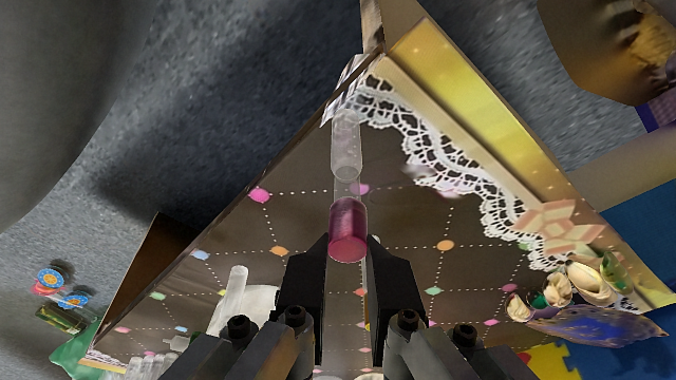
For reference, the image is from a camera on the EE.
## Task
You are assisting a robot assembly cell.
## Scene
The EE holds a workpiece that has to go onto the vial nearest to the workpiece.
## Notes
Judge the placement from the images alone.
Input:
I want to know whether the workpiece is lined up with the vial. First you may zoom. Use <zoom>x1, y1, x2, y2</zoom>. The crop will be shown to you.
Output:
<zoom>290, 160, 400, 270</zoom>
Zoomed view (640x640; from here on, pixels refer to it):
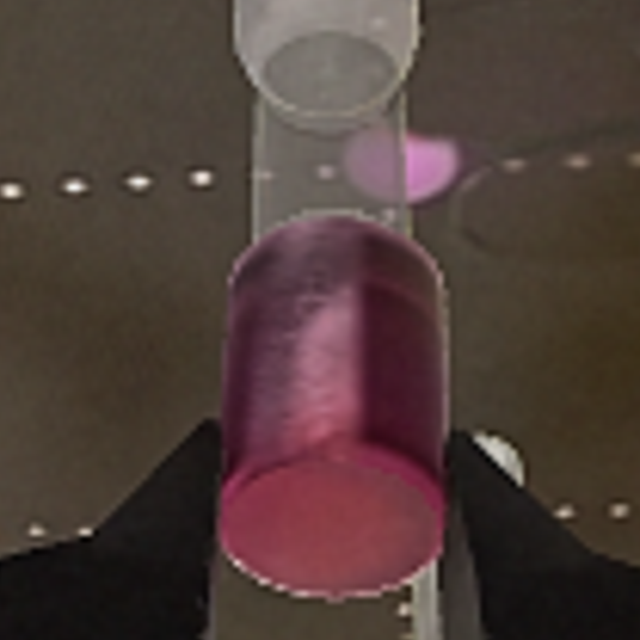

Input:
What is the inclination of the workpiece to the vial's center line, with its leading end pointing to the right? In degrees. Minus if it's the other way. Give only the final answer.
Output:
2

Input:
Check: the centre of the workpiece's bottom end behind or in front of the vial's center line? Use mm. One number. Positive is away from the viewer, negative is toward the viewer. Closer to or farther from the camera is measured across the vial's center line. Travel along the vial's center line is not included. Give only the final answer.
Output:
0.1

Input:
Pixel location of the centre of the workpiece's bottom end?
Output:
[336, 294]

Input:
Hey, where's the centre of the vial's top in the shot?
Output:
[331, 264]

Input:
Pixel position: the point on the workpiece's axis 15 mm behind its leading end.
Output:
[333, 439]

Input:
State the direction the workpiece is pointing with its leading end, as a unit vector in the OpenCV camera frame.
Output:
[0.04, -0.66, 0.75]

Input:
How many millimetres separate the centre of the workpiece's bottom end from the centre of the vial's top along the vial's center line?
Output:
3.2 mm

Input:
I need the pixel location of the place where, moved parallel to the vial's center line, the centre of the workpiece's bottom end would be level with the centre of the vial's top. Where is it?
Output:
[335, 265]

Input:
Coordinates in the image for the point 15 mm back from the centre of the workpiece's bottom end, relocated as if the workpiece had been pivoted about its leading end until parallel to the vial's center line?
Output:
[338, 447]

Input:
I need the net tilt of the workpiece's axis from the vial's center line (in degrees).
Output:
4
